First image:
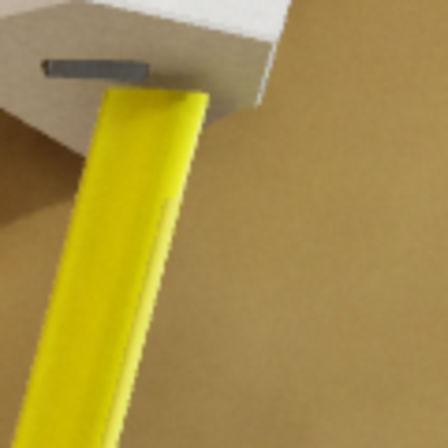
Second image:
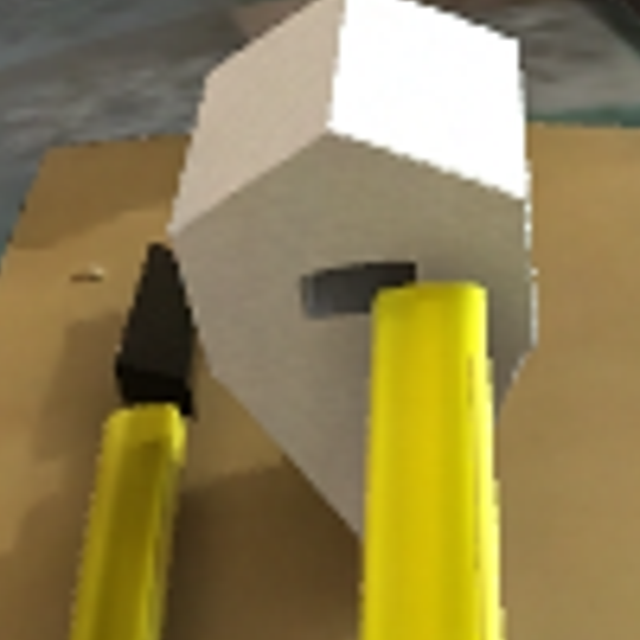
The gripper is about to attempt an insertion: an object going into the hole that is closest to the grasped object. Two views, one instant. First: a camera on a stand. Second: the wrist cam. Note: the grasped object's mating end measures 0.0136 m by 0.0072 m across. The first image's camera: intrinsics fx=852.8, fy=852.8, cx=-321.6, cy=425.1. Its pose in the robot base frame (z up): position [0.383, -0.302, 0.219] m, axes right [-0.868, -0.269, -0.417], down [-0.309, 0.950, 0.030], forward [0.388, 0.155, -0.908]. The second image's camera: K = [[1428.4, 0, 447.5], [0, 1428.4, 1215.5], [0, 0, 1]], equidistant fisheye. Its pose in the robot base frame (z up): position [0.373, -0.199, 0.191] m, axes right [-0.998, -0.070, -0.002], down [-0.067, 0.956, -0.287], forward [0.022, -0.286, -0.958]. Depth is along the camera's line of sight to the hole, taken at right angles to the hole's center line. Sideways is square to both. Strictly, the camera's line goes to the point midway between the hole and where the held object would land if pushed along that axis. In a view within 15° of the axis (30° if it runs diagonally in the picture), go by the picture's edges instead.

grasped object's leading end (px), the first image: (155, 94)
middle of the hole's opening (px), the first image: (94, 69)
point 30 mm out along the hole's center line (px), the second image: (347, 445)
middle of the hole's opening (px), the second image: (359, 289)
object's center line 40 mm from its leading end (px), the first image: (80, 373)
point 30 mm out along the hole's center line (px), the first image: (39, 276)
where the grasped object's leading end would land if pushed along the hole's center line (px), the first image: (160, 75)
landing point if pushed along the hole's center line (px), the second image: (429, 291)
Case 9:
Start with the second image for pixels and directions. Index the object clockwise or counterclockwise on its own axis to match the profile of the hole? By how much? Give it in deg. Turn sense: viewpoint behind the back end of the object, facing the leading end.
0 degrees
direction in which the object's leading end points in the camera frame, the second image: [0.00, -0.97, 0.24]
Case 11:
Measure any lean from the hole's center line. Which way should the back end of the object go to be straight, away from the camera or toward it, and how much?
Toward the camera, 3 degrees.
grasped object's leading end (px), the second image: (429, 303)
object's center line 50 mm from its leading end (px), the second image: (428, 613)
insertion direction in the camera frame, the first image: [0.21, -0.97, -0.13]
